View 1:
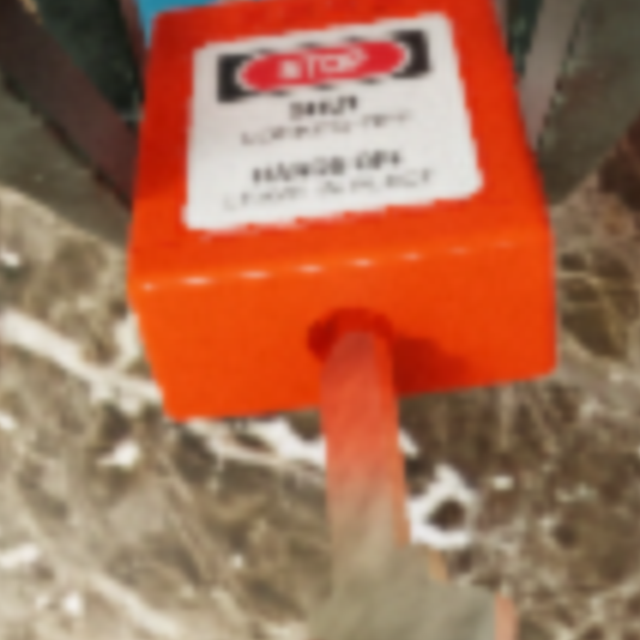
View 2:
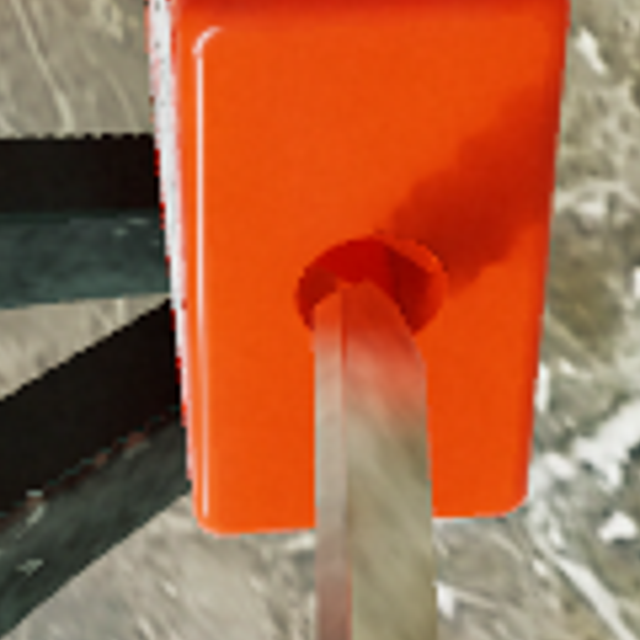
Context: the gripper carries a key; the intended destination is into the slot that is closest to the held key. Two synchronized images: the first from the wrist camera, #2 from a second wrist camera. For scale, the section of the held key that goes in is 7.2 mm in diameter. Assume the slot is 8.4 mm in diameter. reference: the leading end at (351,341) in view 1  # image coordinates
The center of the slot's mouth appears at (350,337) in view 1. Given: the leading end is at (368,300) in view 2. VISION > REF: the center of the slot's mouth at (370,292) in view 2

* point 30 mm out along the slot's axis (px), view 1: (372,604)
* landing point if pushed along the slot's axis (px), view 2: (367,291)
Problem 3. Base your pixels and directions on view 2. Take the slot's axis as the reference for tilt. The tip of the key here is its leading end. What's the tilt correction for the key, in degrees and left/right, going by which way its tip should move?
6° left
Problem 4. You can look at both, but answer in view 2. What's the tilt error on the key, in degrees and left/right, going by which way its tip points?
6° right
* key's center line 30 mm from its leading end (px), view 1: (375,587)
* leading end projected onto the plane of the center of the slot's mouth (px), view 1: (351,336)
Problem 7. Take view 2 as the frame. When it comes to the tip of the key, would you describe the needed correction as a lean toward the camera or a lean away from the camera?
Toward
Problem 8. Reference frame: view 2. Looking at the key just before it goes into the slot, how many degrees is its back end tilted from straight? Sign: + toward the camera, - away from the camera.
+2°
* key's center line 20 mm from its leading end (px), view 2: (376,571)
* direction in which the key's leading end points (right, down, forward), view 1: [-0.06, -0.45, 0.89]
